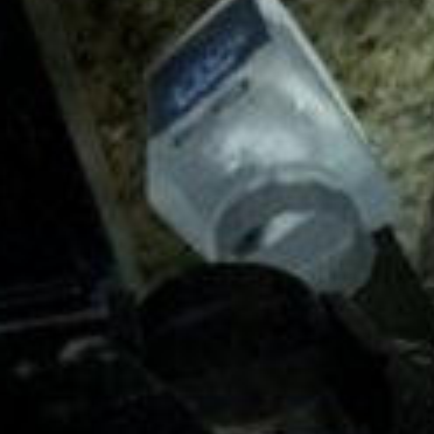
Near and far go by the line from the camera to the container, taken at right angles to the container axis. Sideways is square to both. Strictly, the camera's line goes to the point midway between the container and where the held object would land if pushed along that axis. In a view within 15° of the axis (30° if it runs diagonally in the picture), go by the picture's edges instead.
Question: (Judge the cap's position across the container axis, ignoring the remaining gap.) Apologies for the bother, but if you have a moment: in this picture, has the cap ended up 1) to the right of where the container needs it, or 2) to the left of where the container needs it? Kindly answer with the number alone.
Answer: 2
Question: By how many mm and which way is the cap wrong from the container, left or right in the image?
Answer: 24.9 mm left
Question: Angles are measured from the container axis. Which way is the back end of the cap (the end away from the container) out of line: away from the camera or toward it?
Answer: Away from the camera
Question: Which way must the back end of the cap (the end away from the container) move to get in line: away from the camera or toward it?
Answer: Toward it
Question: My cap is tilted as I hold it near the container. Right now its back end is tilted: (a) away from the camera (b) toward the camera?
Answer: a
